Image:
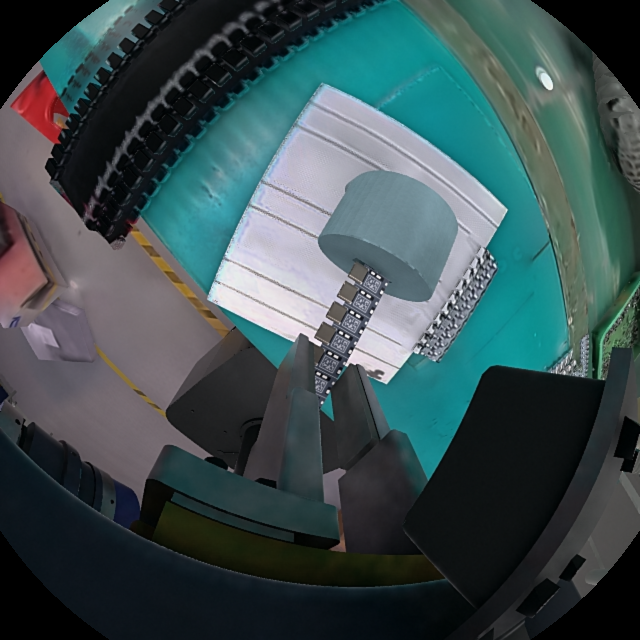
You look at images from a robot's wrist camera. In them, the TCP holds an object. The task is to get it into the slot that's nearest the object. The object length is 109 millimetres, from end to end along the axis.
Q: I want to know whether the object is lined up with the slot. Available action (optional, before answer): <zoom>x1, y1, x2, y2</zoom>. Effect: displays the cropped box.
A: <zoom>260, 240, 470, 450</zoom>
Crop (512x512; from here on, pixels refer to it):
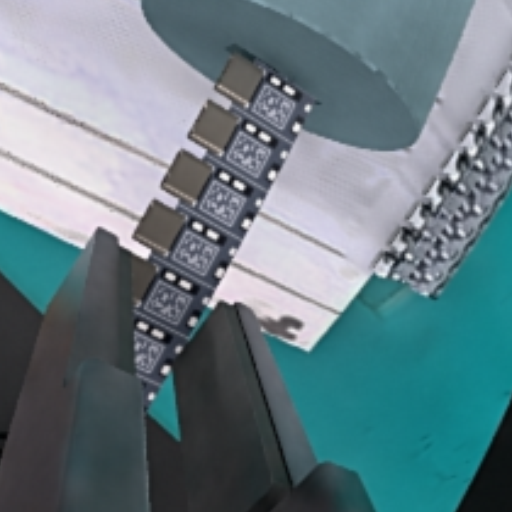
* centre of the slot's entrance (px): (275, 75)
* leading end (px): (277, 73)
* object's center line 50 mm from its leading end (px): (159, 298)
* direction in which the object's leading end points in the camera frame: [0.47, -0.88, 0.06]
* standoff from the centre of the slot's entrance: 2 mm
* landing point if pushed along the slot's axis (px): (280, 66)
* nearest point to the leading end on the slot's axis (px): (272, 82)
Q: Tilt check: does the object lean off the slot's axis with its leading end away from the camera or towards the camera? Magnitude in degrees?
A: away, 0.5°
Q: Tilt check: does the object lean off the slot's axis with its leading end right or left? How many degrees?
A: left, 0.3°
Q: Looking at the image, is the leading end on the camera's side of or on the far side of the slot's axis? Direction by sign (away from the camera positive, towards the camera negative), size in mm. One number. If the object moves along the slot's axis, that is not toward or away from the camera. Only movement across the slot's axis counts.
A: -7
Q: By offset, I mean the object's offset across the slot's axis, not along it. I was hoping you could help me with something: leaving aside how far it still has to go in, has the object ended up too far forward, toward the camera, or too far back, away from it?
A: forward
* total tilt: 0.5°
